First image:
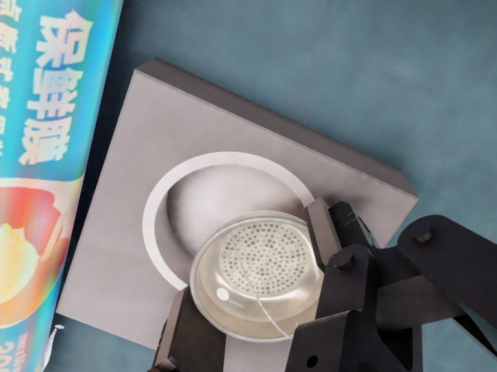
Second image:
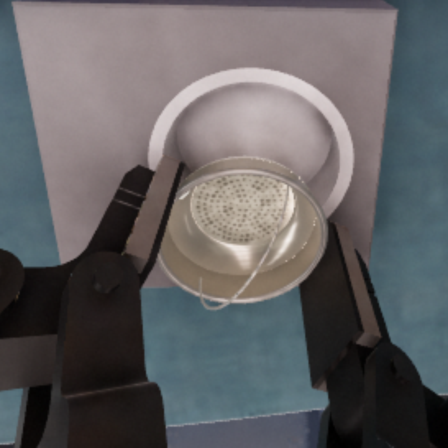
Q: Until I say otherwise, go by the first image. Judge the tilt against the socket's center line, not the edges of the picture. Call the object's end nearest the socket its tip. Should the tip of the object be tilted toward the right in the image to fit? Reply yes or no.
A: yes

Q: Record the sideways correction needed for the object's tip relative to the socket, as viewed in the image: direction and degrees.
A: Right, 4°

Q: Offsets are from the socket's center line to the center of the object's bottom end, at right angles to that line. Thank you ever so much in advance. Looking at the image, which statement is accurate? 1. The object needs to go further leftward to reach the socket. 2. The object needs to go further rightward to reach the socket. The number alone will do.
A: 1

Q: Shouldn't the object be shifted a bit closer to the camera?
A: Yes

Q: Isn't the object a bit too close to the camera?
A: No

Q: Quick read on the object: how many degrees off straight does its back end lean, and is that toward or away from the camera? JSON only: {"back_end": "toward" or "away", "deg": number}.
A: {"back_end": "toward", "deg": 2}

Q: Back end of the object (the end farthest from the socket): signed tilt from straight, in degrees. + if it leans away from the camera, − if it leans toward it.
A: -2°
